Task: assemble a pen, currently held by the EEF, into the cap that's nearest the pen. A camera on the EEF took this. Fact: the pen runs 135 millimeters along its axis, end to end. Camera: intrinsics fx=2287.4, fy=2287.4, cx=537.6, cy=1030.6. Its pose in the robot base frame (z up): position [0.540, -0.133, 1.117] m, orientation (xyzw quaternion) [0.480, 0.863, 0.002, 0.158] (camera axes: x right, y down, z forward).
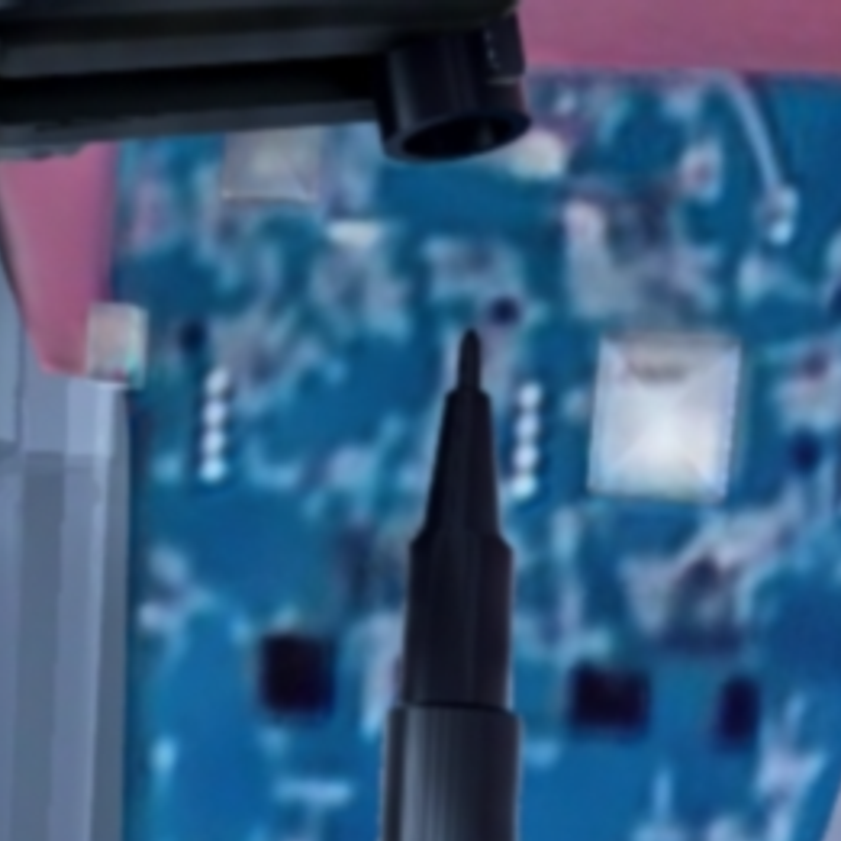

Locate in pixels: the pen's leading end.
[471, 330]
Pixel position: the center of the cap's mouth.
[456, 135]
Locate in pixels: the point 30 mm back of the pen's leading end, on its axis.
[451, 767]
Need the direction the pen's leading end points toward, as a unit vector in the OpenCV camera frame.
[0.05, -1.00, -0.02]
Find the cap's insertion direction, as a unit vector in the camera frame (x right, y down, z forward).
[-0.16, -0.98, -0.08]
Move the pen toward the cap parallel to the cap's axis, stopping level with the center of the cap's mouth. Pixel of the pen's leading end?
[433, 98]
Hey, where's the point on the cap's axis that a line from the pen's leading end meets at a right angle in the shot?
[491, 355]
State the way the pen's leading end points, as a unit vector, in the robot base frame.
[-0.85, -0.50, -0.15]
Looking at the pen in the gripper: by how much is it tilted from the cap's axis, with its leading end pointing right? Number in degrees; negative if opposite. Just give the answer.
11.9
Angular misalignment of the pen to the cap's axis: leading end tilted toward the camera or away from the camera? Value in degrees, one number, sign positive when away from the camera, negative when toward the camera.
3.8
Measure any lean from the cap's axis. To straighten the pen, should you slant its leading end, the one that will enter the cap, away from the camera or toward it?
toward
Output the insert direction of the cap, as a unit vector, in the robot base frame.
[-0.76, -0.65, -0.03]
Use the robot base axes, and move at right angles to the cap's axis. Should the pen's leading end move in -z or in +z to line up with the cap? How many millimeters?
-z, 9 mm
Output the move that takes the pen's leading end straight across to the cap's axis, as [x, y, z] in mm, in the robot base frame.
[1.1, -0.8, -8.8]
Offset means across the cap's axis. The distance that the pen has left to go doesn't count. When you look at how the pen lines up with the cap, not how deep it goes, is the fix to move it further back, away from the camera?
Yes
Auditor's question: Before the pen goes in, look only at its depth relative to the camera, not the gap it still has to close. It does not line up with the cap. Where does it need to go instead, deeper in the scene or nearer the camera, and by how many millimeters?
Deeper in the scene, 9 mm
